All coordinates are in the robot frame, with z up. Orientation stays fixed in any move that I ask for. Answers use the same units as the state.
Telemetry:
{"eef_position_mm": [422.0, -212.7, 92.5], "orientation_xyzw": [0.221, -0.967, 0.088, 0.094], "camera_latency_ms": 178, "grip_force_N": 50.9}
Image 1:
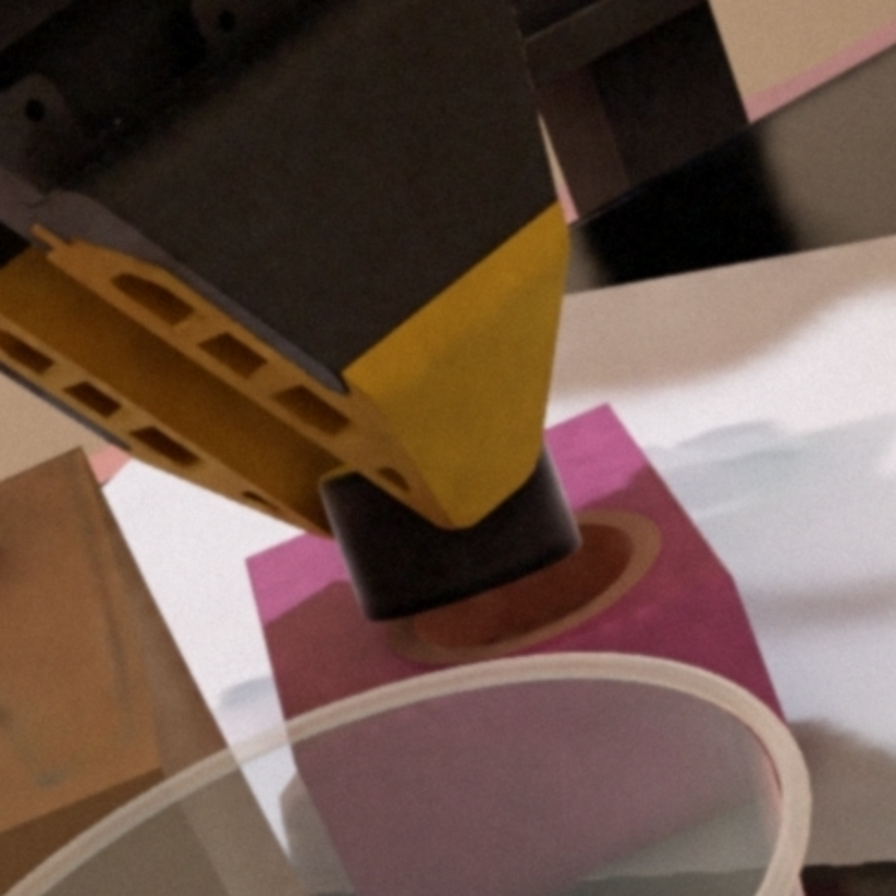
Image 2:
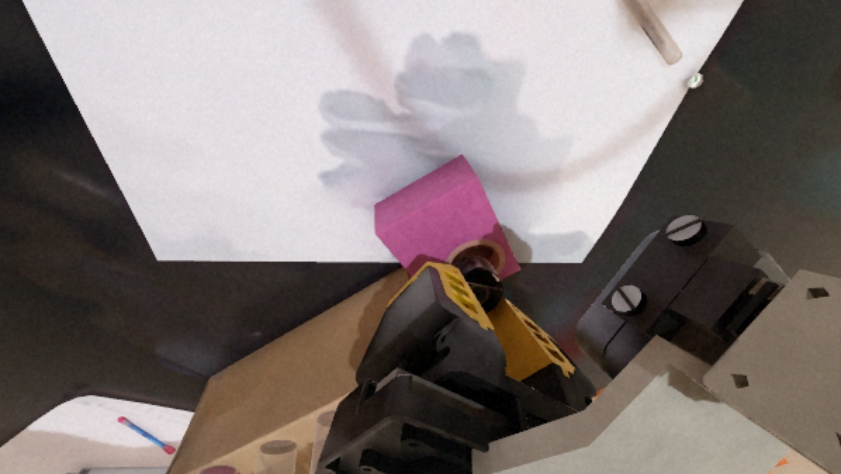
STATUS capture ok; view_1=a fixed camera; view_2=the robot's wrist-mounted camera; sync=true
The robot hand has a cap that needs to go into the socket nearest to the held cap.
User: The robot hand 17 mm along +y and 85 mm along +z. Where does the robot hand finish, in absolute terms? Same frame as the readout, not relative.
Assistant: [422.0, -195.7, 177.5]
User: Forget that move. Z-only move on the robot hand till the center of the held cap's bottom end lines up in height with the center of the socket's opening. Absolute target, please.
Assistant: [422.0, -212.7, 87.9]
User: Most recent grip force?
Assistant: 50.9 N
